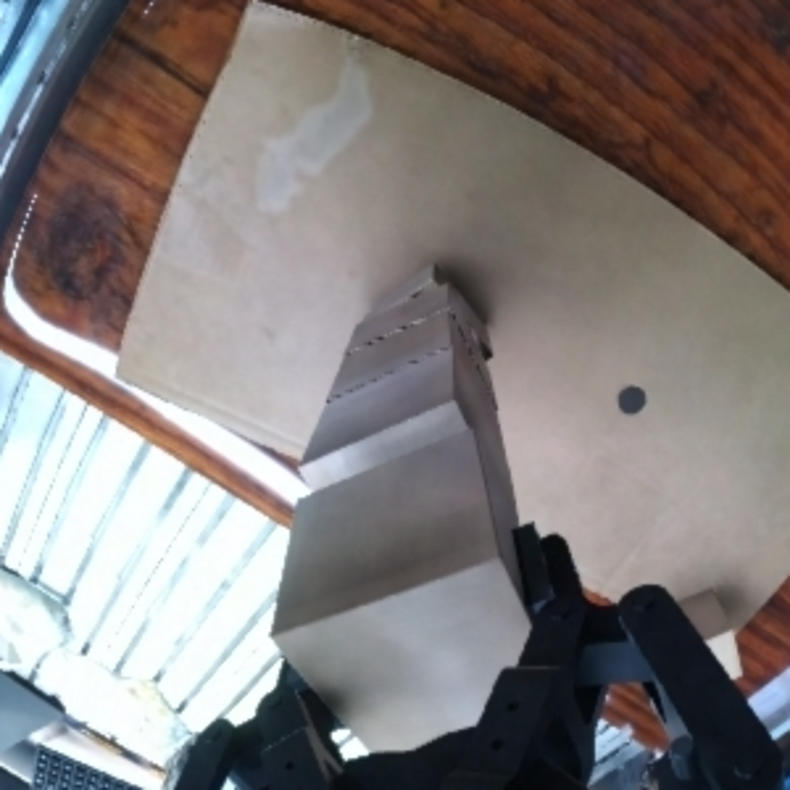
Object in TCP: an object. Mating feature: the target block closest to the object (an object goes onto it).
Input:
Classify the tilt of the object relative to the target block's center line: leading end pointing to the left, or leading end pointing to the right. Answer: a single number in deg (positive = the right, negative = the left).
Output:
-4.0
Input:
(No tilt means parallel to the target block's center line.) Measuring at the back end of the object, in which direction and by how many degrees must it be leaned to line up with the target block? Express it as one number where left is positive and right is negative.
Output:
+4.0°
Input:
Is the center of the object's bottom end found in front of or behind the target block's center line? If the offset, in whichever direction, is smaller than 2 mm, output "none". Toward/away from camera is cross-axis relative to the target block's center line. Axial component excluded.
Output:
none
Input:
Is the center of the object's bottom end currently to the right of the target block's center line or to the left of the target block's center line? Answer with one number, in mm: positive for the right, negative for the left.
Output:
+3.7
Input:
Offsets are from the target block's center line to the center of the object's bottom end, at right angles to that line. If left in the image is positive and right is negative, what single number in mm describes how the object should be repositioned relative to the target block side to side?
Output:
+3.7 mm
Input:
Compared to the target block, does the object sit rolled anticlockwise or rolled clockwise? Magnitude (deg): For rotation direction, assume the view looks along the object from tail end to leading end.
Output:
Clockwise, 1.3 degrees
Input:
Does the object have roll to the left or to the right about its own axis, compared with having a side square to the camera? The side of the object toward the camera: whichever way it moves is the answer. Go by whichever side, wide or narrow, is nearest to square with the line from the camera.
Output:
Left
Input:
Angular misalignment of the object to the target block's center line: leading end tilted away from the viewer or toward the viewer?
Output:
Toward
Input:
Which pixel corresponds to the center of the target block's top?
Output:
(413, 507)
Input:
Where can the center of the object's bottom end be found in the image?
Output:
(422, 536)
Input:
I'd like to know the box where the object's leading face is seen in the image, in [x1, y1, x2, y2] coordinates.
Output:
[295, 425, 537, 624]
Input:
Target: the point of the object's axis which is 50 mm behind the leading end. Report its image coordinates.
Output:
(429, 651)
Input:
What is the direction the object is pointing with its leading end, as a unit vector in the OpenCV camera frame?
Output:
[0.01, -0.58, 0.81]
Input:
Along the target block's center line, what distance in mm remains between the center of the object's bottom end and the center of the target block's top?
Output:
18.0 mm
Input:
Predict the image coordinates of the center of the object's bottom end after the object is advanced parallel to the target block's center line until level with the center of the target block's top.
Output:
(424, 507)
